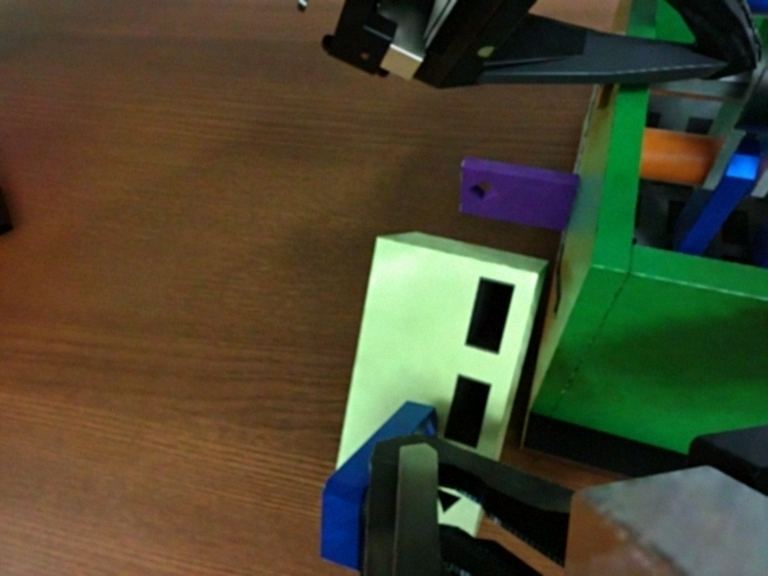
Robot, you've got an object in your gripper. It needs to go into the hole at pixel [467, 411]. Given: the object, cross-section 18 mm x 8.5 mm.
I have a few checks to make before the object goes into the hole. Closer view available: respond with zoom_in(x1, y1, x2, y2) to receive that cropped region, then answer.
zoom_in(300, 310, 560, 570)
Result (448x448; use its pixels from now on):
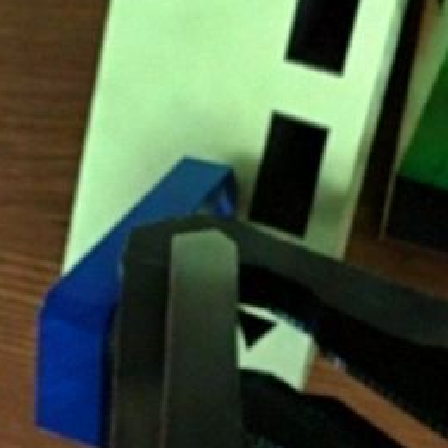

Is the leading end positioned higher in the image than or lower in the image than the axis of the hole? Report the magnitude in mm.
lower, 4.4 mm
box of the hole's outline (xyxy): [250, 114, 327, 235]
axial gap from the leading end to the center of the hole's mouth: 5.5 mm
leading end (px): (212, 202)

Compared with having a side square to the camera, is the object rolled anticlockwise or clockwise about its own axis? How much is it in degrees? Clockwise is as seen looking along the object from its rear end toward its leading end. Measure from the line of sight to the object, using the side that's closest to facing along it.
anticlockwise, 32°
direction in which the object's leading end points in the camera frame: [0.38, -0.14, 0.91]
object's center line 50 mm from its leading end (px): (74, 374)
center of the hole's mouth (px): (288, 174)

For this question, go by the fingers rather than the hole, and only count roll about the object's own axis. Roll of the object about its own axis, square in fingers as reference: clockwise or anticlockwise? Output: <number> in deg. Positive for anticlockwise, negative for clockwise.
-1
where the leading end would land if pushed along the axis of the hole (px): (222, 190)

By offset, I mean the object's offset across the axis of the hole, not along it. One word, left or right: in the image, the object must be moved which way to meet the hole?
right

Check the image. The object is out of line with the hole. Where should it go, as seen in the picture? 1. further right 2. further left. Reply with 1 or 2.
1

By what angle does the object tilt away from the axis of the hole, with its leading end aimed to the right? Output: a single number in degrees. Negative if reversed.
1

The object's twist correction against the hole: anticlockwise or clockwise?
The twist correction is clockwise.
